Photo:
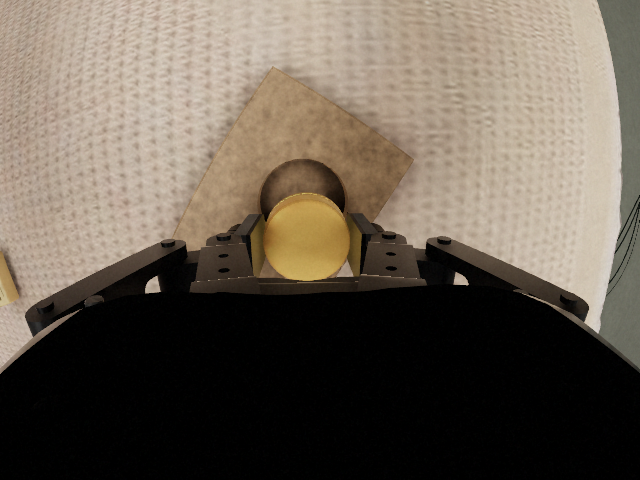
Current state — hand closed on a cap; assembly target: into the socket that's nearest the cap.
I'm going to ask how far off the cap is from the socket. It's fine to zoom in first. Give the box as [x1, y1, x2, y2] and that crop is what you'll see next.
[160, 110, 420, 370]
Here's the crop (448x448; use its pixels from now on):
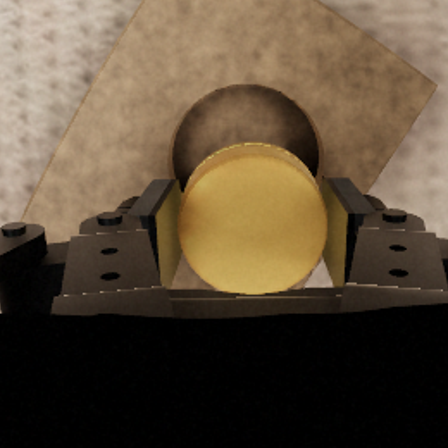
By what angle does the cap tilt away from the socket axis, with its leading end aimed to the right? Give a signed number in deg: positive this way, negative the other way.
0
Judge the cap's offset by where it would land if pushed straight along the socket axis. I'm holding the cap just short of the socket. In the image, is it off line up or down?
down
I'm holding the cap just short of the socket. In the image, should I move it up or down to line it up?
up
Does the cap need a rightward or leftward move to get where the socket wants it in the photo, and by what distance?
Leftward, 1 mm
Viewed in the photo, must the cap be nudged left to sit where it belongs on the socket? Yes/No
Yes
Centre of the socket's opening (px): (246, 162)
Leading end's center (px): (251, 209)
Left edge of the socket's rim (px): (167, 164)
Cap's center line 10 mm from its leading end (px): (252, 220)
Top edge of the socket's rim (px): (245, 83)
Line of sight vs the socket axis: 8 degrees
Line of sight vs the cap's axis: 17 degrees
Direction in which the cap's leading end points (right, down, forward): [-0.07, -0.32, 0.95]
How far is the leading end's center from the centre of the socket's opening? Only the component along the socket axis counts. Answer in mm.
Unclear when looking along the axis: probably 0 to 11 mm. A look from the side would help.
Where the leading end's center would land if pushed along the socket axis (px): (251, 207)
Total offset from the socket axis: 13 mm
